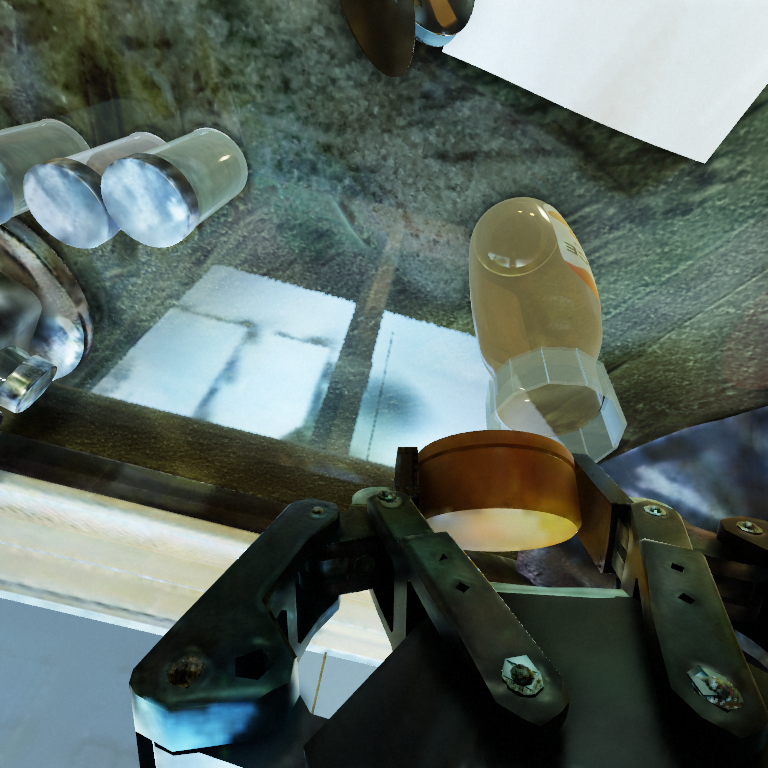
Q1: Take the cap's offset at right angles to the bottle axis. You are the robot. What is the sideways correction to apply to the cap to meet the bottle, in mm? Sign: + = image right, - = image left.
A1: +23.2 mm

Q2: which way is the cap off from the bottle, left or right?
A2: left

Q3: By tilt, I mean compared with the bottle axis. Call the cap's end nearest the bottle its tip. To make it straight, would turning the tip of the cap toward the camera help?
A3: No

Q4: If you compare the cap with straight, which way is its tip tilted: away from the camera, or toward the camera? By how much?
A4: Toward the camera, 17 degrees
